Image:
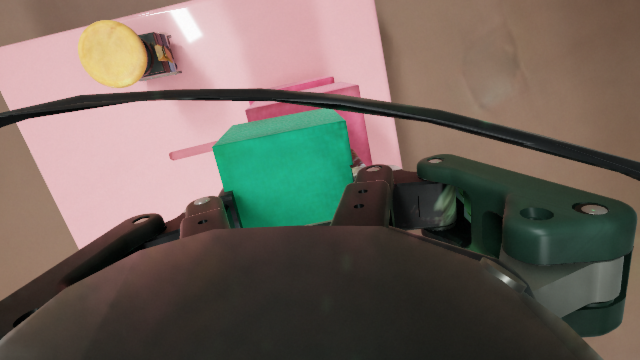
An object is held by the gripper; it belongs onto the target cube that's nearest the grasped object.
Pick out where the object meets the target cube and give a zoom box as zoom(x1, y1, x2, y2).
zoom(130, 0, 480, 350)
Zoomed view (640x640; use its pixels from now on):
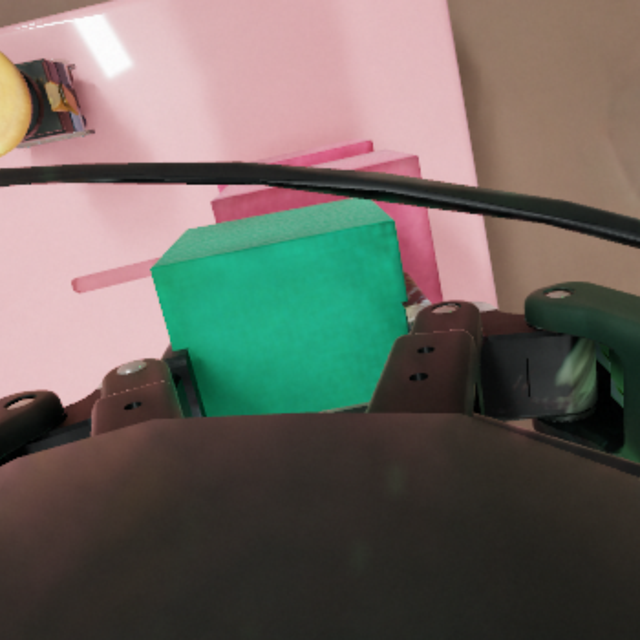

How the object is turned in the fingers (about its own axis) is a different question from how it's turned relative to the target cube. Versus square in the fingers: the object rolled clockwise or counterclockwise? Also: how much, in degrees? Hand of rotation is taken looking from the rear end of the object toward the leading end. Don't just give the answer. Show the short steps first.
Across its leading end, its midline runs from (207, 315) to (382, 281)
Square in the fingers, that would run from (207, 316) to (381, 279)
So it's rolled about 1° clockwise
Final answer: clockwise, 1°

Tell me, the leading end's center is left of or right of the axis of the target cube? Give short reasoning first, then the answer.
Leading end at (295, 298), target cube at (337, 281)
Gap along the axis ≈ 10.7 mm
Pushed straight on, it lands at (295, 289)
Its miss has a component of 42.2 px left
Scale that way ≈ 3.41 px/mm
Offset = 42.2 / 3.41 = 12.4 mm
Final answer: left

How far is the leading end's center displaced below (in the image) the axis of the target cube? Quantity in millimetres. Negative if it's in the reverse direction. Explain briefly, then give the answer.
Leading end at (295, 298), target cube at (337, 281)
Gap along the axis ≈ 10.7 mm
Pushed straight on, it lands at (295, 289)
Its miss has a component of 7.2 px down in the image
Scale that way ≈ 3.32 px/mm
Offset = 7.2 / 3.32 = 2.2 mm
Final answer: 2.2

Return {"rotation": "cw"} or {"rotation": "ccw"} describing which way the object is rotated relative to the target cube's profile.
{"rotation": "cw"}

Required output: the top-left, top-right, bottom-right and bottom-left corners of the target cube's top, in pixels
(208, 200), (419, 154), (453, 353), (262, 396)

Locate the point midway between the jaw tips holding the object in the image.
(298, 325)

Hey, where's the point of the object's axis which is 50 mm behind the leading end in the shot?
(298, 358)

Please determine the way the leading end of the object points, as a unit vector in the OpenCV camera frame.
[-0.09, -0.29, 0.95]

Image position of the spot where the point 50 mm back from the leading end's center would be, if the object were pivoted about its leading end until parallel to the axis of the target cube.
(295, 358)
